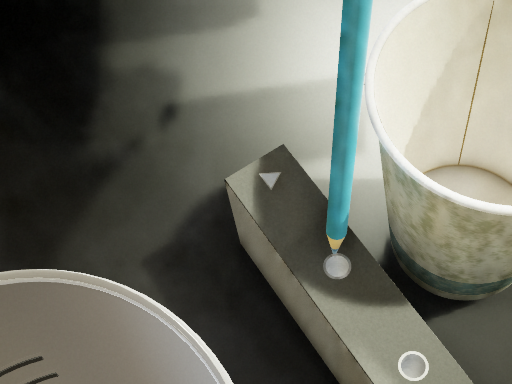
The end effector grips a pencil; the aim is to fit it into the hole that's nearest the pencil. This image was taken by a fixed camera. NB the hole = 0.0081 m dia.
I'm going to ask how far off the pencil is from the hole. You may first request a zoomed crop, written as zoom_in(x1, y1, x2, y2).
zoom_in(280, 180, 390, 290)
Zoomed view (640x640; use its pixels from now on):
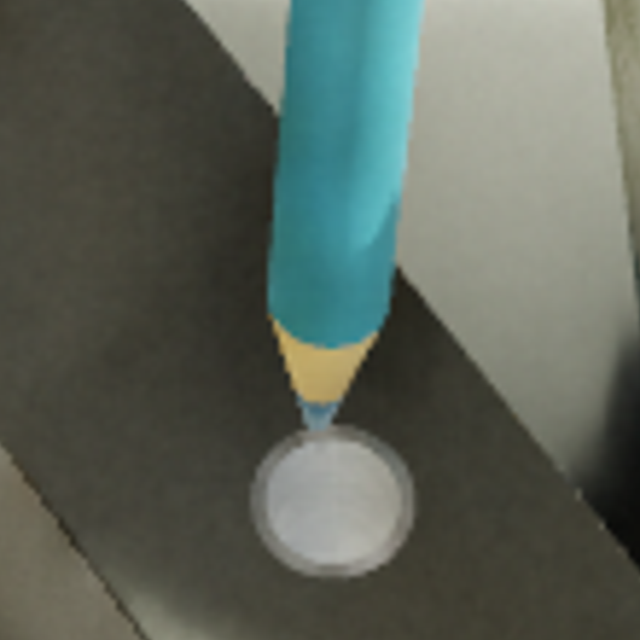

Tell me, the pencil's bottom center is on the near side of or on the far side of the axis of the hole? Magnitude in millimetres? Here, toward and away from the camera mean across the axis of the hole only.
Far side, 3.9 mm

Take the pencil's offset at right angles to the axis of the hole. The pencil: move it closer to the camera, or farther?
Closer

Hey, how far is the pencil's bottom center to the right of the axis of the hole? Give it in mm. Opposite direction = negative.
-1.0

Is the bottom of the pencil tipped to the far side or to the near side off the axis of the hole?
Near side

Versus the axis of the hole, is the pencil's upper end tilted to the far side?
Yes

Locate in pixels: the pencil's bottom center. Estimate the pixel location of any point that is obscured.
[316, 425]

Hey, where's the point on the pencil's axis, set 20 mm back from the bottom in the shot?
[333, 246]

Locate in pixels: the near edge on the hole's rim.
[332, 563]

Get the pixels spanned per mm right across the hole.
16.5

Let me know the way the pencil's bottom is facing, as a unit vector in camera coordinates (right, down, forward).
[0.03, 0.58, 0.82]

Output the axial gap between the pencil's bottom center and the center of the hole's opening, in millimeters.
2.4 mm

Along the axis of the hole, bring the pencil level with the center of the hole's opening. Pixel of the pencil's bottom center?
[316, 441]
